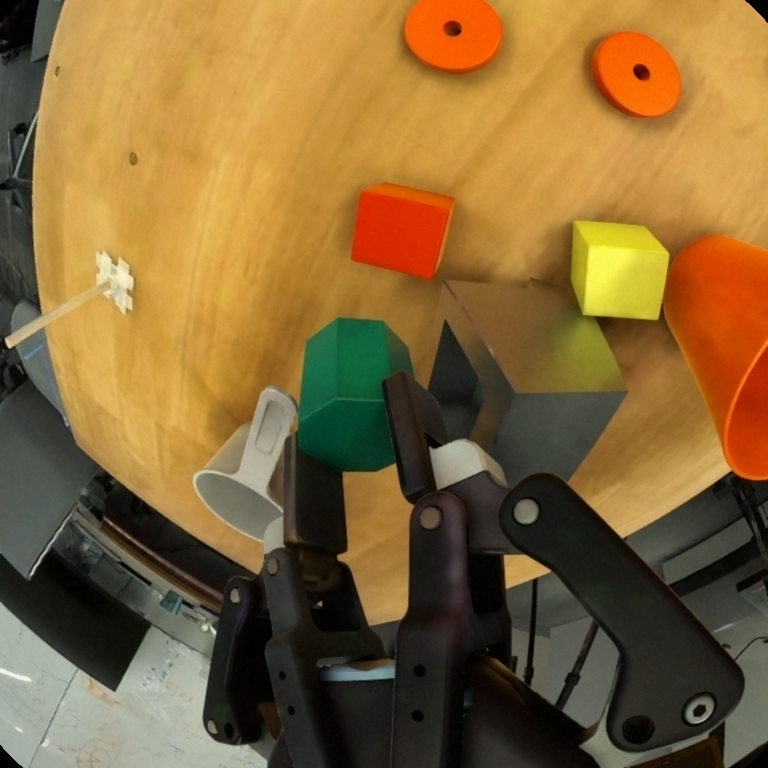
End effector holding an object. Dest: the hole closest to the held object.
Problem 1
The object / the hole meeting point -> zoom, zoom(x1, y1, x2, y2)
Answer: zoom(270, 280, 540, 550)
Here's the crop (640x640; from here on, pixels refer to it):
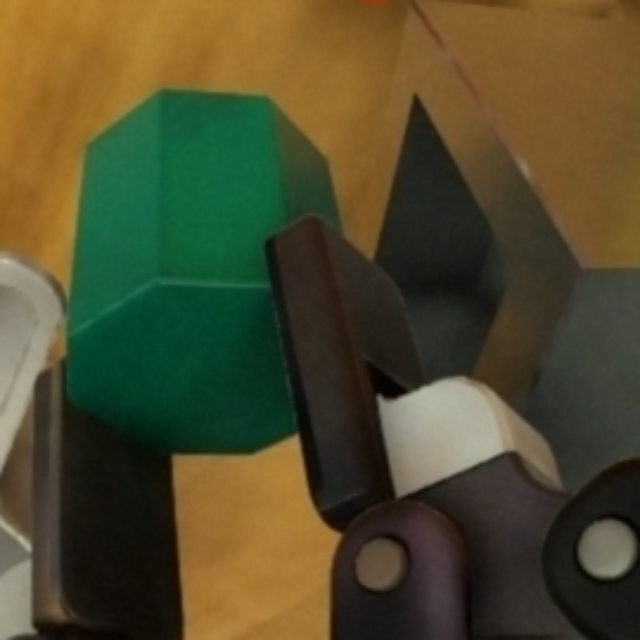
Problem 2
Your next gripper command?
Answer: Swing the object's back end 3.0 degrees down in the image, pivoting on its leading end. Twist it 5.5 degrees counterclockwise, as seen from its back end. Move the object 0.0020 m toward the camera. Then slide it straight in.
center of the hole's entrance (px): (423, 282)
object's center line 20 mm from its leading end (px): (197, 273)
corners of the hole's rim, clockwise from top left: (414, 89), (513, 270), (427, 480), (365, 291)
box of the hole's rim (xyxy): [365, 89, 513, 480]
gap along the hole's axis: 0.0131 m
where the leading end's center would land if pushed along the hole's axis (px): (418, 278)
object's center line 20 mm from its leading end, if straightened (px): (197, 281)
